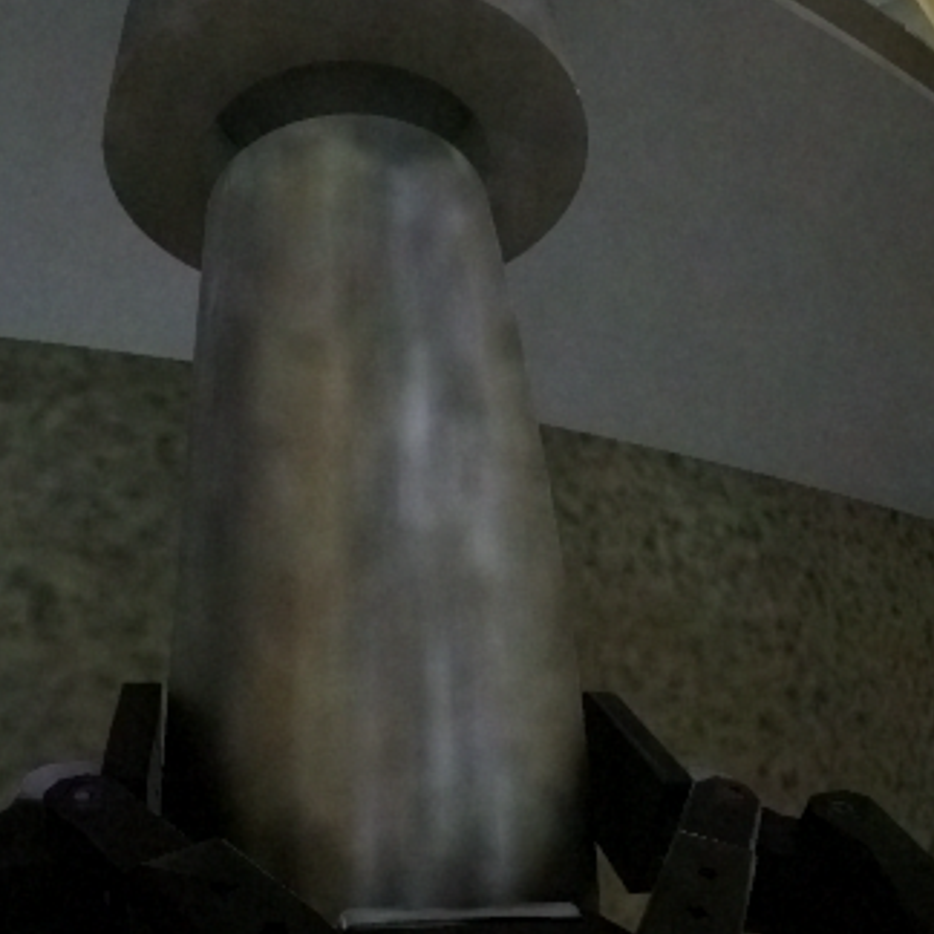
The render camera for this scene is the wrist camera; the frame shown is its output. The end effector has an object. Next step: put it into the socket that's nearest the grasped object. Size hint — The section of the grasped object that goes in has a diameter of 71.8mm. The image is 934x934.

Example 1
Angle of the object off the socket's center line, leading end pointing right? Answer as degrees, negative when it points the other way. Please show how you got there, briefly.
Leading end at [347, 220]
50 mm back along its center line: [359, 381]
If it were straight, that would be at [351, 391]
The difference has a component of 7.6 px right
At about 4.52 px/mm, that's 7.6 / 4.52 = 1.7 mm
Its back end leans asin(1.7 / 50) = 2° that way, so its leading end points left
Answer: -2
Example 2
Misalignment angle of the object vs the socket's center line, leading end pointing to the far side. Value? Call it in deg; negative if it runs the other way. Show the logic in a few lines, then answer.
If it were straight, the object would be seen about 50° from end-on
It's seen about 45° from end-on
Its back end leans 50 - 45 = 5° to the near side, so its leading end points to the far side
Answer: 5
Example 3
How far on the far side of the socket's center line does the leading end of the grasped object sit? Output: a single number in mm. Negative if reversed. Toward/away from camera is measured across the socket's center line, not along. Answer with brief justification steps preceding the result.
Leading end at [347, 220], socket at [346, 168]
Gap along the axis ≈ 14.8 mm
Pushed straight in, it lands at [346, 178]
Its miss has a component of 9.6 px to the far side
Scale that way ≈ 2.59 px/mm
Offset = 9.6 / 2.59 = 3.7 mm
Answer: 3.7
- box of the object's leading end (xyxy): [206, 112, 487, 307]
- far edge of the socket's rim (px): [349, 255]
